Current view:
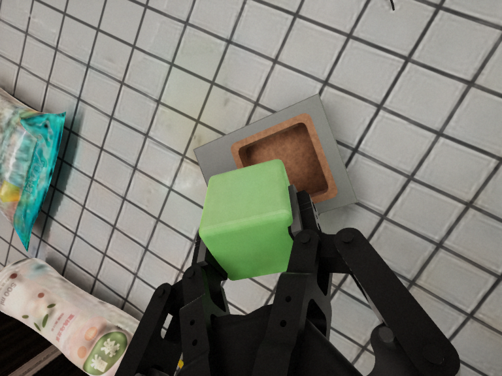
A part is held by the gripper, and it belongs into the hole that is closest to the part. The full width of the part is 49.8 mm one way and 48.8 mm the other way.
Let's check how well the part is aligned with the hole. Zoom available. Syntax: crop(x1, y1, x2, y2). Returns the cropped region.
crop(170, 70, 400, 300)
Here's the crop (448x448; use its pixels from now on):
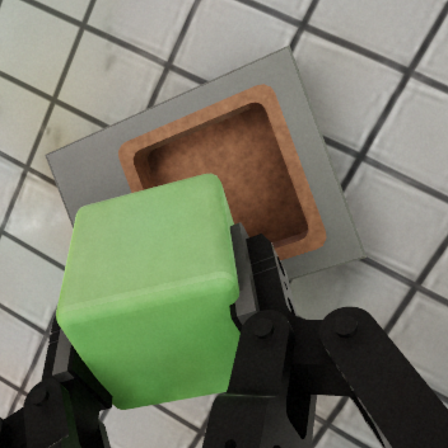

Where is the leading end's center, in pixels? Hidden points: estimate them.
(165, 239)

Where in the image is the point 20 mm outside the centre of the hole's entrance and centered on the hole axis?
(206, 198)

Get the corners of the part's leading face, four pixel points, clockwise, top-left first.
(76, 205), (215, 168), (246, 270), (125, 297)

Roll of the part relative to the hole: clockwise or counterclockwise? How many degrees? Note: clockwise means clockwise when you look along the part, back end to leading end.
8.4° clockwise

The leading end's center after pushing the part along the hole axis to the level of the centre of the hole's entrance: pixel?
(182, 229)

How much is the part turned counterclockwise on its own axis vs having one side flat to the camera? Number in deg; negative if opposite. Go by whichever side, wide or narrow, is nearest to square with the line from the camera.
17.4

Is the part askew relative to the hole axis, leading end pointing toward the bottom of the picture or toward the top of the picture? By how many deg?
30.7° up

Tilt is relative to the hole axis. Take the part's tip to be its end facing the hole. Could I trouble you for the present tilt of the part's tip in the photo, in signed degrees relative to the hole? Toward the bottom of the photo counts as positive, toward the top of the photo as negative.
-30.7°

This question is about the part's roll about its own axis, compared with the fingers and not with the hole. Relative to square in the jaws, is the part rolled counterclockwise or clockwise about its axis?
Clockwise

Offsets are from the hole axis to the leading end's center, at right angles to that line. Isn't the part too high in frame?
No

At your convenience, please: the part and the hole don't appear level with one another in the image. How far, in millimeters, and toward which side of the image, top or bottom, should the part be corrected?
Toward the top, 14.8 mm

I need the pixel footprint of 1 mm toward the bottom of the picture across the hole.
2.6

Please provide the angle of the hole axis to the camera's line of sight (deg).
12.0

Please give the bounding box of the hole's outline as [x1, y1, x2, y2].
[129, 98, 312, 280]

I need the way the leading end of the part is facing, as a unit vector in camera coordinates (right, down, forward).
[0.01, -0.63, 0.77]

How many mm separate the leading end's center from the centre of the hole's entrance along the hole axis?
Hard to tell from nearly end-on: roughly 19 to 41 mm. A side view would help.

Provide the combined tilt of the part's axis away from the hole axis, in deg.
34.6
